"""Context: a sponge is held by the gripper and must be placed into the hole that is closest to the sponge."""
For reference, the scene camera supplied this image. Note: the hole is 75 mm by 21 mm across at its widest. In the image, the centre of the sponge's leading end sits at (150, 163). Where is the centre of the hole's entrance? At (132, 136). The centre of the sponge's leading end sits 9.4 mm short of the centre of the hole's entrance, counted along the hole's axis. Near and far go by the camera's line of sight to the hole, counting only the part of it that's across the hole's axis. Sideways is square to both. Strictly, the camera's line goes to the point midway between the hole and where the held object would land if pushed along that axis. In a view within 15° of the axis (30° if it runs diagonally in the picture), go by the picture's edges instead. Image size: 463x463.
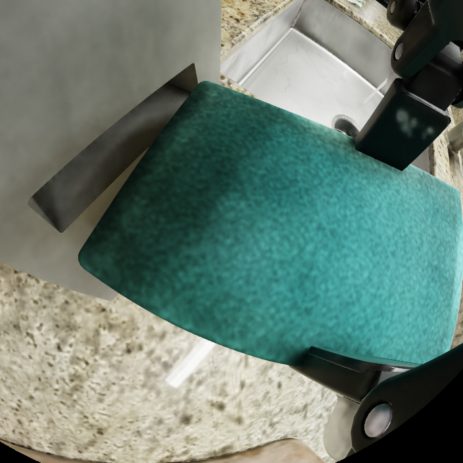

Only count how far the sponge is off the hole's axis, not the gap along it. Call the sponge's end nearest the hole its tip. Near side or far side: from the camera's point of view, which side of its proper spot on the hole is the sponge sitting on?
Far side
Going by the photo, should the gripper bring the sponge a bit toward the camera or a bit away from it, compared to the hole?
A bit toward the camera, 2.7 mm.
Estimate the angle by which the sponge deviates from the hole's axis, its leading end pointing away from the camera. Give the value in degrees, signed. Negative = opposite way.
-10
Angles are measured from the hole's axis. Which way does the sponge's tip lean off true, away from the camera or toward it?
Toward
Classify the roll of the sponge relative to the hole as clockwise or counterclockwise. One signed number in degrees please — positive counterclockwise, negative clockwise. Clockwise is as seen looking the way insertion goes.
3
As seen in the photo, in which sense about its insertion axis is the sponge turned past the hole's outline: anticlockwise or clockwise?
anticlockwise
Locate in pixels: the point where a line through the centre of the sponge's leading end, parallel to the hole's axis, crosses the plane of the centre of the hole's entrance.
(129, 150)
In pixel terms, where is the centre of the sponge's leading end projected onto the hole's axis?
(153, 150)
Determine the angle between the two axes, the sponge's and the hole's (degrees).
12
